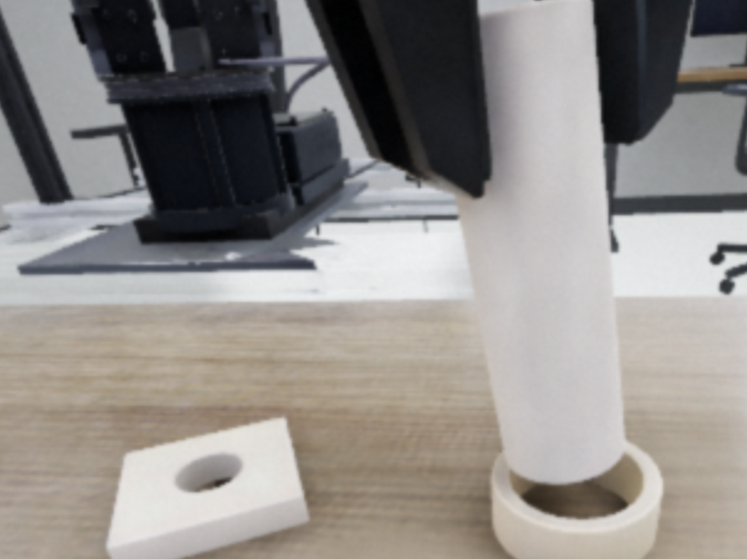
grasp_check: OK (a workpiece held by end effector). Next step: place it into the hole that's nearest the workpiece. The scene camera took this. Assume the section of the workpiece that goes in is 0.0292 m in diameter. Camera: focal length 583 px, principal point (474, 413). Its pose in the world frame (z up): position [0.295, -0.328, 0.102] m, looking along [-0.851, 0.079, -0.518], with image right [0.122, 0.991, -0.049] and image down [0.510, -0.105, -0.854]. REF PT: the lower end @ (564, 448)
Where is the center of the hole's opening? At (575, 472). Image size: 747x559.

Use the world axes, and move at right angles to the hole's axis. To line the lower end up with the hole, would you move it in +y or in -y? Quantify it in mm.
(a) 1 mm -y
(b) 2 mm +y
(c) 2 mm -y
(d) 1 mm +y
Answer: b
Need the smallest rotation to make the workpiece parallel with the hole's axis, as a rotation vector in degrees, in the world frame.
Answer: [-8, 3, 0]
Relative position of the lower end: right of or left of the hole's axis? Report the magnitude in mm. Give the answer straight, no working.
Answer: 3 mm left
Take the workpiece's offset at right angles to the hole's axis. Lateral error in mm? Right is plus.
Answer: -3 mm
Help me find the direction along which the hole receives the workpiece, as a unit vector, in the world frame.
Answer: [0.00, 0.00, -1.00]
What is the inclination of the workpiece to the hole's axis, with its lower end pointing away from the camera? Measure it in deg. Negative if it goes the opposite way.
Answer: -0.9
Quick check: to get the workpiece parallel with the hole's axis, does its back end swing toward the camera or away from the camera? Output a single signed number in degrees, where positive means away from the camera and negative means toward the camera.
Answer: -0.9
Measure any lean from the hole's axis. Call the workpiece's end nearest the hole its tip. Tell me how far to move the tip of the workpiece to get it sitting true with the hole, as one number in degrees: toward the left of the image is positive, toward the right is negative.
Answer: 8.1°
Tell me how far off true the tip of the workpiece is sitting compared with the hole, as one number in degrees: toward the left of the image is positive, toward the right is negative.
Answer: -8.1°
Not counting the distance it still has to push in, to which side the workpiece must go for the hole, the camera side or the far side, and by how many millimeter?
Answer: To the camera side, 4 mm.
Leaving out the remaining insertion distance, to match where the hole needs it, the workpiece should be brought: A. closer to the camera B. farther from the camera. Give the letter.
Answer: A
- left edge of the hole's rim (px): (507, 468)
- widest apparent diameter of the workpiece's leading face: 120 px
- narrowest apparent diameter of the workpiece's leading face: 66 px
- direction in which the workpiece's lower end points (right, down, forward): [0.19, 0.86, 0.48]
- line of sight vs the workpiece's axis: 56.6°
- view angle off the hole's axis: 53.0°
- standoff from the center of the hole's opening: 4 mm
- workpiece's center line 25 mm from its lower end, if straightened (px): (567, 356)
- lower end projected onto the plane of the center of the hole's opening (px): (563, 462)
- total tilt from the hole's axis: 8.2°
